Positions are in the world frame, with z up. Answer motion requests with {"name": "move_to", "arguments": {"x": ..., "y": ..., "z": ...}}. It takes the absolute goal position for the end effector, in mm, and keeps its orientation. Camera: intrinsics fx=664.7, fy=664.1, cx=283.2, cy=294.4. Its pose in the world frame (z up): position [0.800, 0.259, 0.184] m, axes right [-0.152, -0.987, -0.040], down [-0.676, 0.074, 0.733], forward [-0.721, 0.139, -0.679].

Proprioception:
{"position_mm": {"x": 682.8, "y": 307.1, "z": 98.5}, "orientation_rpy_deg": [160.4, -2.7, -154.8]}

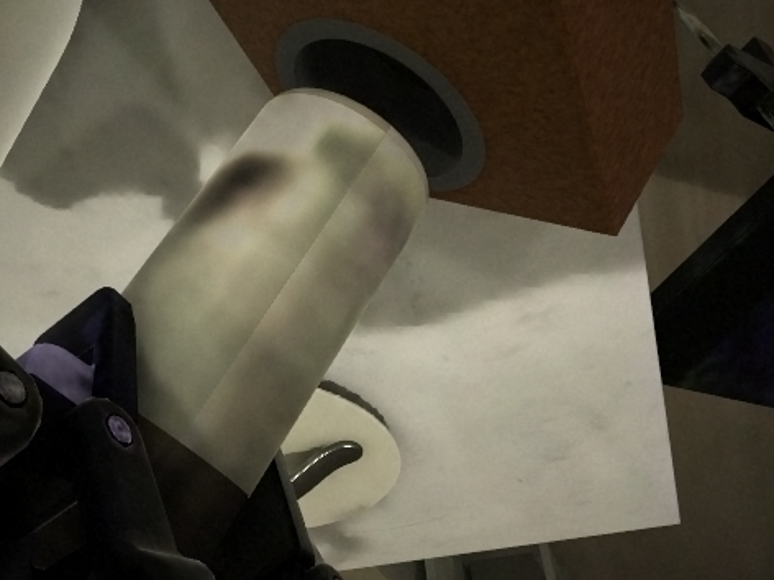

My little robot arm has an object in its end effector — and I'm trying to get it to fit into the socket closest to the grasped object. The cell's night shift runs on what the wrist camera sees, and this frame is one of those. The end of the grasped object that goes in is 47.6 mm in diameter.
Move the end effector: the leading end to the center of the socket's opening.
{"name": "move_to", "arguments": {"x": 687.1, "y": 299.6, "z": 87.8}}
